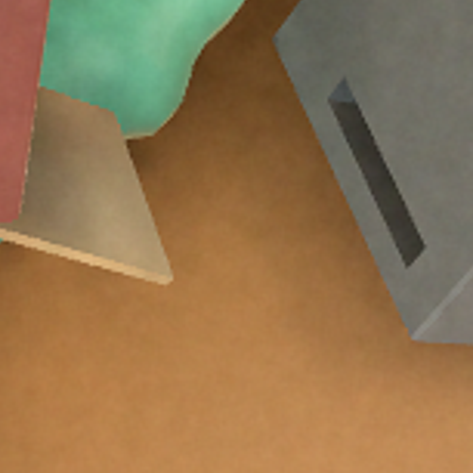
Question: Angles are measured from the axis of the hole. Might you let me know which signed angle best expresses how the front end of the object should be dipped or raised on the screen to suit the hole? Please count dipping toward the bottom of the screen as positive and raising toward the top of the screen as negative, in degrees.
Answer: -10°

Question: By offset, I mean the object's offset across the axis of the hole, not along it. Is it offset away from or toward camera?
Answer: Away

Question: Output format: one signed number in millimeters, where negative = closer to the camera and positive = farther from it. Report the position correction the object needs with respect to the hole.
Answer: -1.8

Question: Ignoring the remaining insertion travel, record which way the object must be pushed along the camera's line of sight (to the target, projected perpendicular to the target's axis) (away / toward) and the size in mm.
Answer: Toward, 1.8 mm

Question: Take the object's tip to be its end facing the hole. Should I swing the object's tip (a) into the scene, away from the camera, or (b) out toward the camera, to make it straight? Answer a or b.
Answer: b

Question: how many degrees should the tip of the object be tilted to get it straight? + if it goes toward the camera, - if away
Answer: +6°

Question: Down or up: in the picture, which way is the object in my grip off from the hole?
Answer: down

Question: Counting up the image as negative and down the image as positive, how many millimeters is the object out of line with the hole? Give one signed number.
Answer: +4.6 mm

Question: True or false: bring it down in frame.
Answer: False
